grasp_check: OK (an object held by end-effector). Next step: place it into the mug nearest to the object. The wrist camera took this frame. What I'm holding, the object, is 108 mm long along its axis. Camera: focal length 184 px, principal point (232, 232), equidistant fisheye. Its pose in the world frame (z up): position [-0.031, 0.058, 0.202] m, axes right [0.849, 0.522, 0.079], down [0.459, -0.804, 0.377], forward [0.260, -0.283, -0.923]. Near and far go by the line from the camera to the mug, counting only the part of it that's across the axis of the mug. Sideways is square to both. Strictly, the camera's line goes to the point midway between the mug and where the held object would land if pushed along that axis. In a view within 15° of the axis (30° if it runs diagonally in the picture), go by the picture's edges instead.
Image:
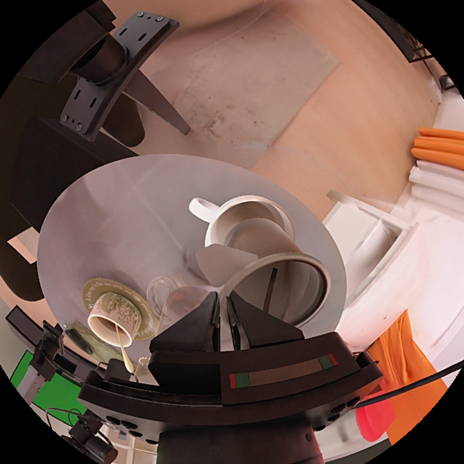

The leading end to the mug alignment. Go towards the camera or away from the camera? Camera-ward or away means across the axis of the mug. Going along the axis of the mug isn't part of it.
towards
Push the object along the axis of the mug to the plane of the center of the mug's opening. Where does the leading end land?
(254, 247)
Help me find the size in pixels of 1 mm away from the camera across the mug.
0.8
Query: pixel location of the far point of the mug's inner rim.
(265, 277)
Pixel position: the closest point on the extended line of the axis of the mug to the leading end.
(253, 246)
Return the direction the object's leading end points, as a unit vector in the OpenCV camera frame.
[-0.08, -0.39, 0.92]
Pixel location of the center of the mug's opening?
(252, 244)
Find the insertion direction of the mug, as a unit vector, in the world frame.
[0.00, 0.00, -1.00]
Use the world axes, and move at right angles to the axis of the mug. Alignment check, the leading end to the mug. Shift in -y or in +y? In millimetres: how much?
1.7 mm +y
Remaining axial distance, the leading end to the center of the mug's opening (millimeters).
3.6 mm
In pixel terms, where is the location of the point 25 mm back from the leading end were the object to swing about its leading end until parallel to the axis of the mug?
(260, 261)
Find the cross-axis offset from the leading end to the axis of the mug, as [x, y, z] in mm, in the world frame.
[-4.1, 1.7, 0.0]
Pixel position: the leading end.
(255, 249)
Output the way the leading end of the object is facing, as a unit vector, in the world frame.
[-0.01, 0.01, -1.00]
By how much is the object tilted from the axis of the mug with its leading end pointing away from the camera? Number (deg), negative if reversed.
-1
